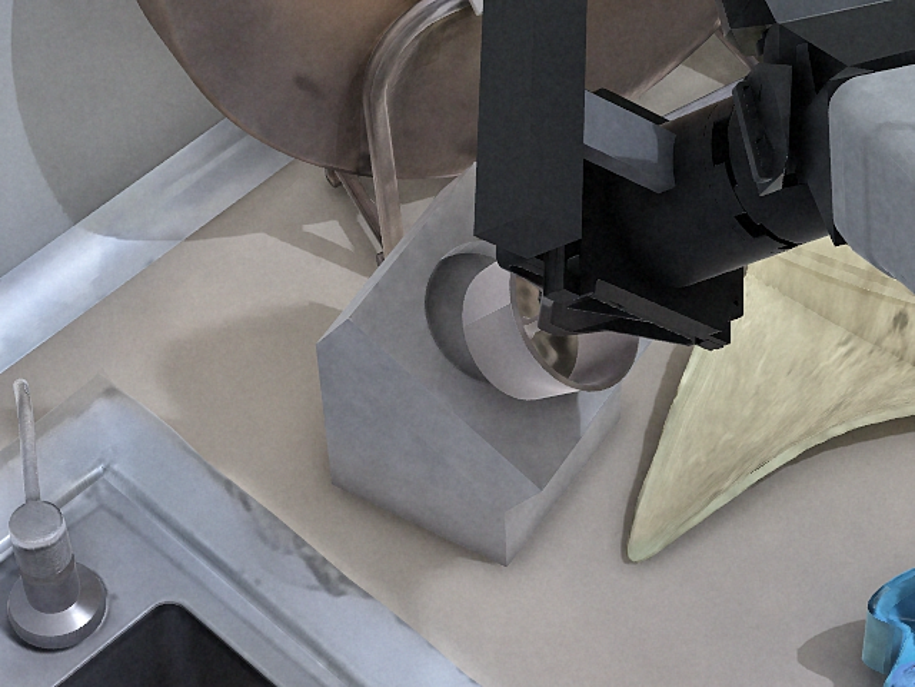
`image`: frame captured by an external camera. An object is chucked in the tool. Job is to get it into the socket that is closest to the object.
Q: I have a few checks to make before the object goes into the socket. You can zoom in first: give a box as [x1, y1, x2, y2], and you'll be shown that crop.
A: [340, 170, 680, 510]
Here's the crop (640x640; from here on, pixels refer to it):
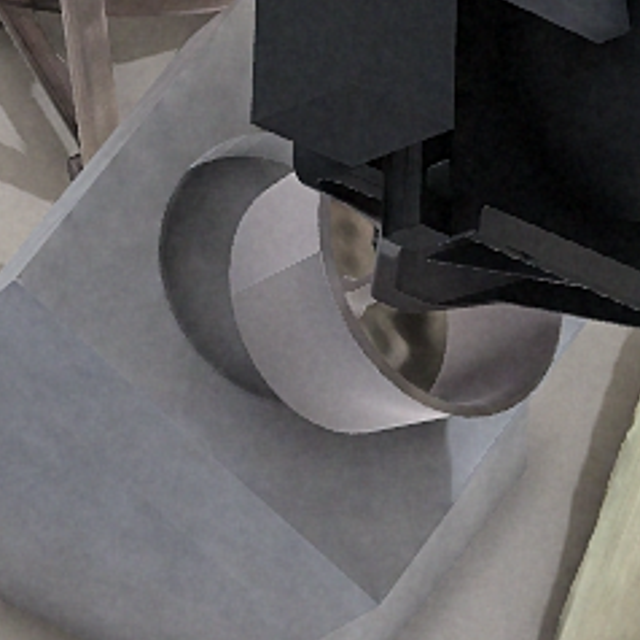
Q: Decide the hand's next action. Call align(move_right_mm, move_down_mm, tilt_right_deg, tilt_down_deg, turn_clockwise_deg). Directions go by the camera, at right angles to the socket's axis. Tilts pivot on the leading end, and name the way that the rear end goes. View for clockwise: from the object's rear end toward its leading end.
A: align(-0.1, -14.5, -16, 2, 0)
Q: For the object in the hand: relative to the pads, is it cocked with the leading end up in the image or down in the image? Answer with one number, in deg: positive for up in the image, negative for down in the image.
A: 0
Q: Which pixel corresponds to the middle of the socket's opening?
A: (290, 268)
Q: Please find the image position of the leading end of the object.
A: (331, 304)
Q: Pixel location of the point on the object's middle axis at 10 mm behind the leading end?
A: (362, 291)
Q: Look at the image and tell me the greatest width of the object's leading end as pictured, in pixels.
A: 266 px
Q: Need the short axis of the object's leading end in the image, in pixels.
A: 189 px
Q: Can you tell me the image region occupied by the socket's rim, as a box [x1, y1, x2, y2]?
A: [159, 132, 419, 405]
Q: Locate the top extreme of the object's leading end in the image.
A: (328, 179)
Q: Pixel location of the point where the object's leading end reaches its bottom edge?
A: (335, 432)
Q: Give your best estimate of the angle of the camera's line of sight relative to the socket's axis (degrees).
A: 30°
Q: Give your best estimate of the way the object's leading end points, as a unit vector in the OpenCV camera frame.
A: [-0.63, 0.27, 0.73]
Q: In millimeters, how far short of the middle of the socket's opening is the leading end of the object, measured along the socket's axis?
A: 21 mm
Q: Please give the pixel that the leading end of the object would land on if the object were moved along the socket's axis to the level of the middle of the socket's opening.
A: (291, 332)
